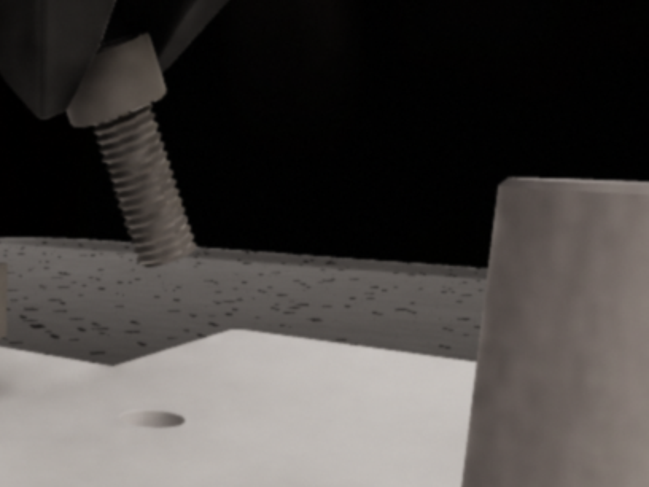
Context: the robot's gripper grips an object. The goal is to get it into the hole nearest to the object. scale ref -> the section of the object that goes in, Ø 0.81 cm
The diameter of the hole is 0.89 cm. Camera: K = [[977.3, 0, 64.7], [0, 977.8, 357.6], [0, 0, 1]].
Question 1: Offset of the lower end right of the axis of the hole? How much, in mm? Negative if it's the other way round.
1

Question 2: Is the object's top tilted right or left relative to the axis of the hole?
left

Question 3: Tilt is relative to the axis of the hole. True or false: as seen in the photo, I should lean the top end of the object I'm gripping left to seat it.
False

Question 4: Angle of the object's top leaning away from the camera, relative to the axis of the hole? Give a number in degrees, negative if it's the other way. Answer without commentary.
-10.4

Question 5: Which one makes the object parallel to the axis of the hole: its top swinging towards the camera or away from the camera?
away

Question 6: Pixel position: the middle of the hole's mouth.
(152, 417)

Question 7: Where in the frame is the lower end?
(167, 255)

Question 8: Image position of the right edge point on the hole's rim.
(184, 419)

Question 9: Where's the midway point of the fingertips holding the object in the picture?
(78, 83)

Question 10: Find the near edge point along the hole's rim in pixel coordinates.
(151, 426)

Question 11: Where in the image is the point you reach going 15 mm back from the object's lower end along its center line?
(132, 148)

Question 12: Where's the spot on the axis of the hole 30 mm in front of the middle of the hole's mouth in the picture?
(163, 202)

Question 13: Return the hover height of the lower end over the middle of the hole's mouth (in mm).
23

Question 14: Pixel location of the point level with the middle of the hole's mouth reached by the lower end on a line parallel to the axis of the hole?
(158, 420)

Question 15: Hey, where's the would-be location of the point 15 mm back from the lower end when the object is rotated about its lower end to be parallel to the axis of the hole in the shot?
(173, 141)
